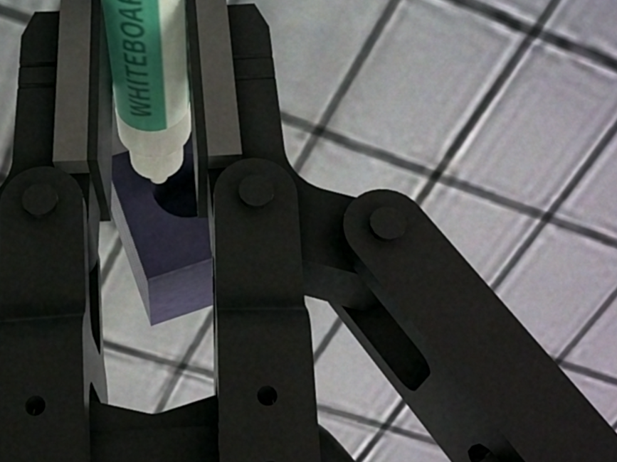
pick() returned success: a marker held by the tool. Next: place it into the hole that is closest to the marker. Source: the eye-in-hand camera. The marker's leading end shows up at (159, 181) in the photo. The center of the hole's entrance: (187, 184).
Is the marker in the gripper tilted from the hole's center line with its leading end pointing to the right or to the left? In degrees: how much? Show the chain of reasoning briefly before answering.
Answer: Leading end at (159, 181)
50 mm back along its center line: (145, 20)
If it were straight, that would be at (154, 51)
The difference has a component of 9.9 px to the left
At about 5.78 px/mm, that's 9.9 / 5.78 = 1.7 mm
Its rear end leans asin(1.7 / 50) = 2° that way, so its leading end points to the right
Answer: right, 2 degrees
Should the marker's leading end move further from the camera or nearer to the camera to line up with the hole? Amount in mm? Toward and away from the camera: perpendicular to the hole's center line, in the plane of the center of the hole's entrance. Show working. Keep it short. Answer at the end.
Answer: Leading end at (159, 181), hole at (187, 184)
Gap along the axis ≈ 2.0 mm
Pushed straight in, it lands at (159, 185)
Its miss has a component of 0.1 px nearer to the camera
Scale that way ≈ 4.0 px/mm
Offset = 0.1 / 4.0 = 0.0 mm
Answer: 0.0 mm
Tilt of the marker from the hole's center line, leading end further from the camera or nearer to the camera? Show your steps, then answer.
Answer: If it were straight, the marker would be seen about 26° from end-on
It's seen about 34° from end-on
Its rear end leans 34 - 26 = 8° further from the camera, so its leading end points nearer to the camera
Answer: nearer
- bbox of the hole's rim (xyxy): [151, 153, 222, 217]
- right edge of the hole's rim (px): (222, 184)
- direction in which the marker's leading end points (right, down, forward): [0.01, 0.57, 0.82]
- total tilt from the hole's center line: 8 degrees
